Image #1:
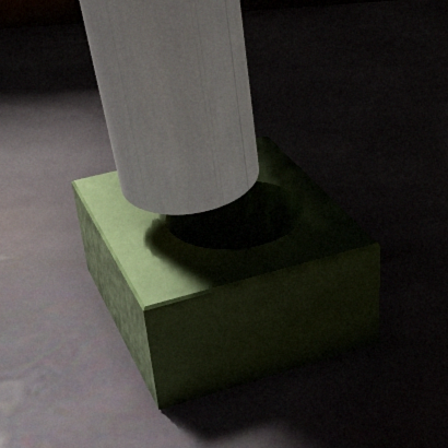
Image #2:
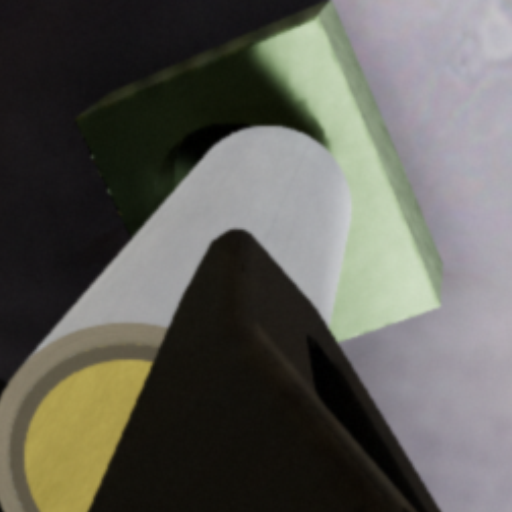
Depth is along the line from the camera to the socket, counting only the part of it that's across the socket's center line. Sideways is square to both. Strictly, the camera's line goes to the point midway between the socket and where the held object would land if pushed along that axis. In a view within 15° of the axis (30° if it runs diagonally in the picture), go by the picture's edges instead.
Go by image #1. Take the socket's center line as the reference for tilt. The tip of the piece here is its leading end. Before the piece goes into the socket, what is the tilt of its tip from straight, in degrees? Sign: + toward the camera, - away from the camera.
-4°

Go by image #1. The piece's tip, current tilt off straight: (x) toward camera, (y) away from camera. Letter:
y

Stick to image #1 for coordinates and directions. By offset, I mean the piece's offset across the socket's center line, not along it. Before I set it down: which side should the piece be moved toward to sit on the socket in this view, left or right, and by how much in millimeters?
Right, 8.7 millimeters

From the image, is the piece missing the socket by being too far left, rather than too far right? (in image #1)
Yes

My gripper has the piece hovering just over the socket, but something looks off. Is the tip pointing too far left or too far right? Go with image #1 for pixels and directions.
Too far right.

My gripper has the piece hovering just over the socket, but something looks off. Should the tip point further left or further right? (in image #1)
Further left.

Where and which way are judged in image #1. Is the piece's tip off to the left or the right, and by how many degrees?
The right, 3°

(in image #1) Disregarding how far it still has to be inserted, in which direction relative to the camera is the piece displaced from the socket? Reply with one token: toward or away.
toward
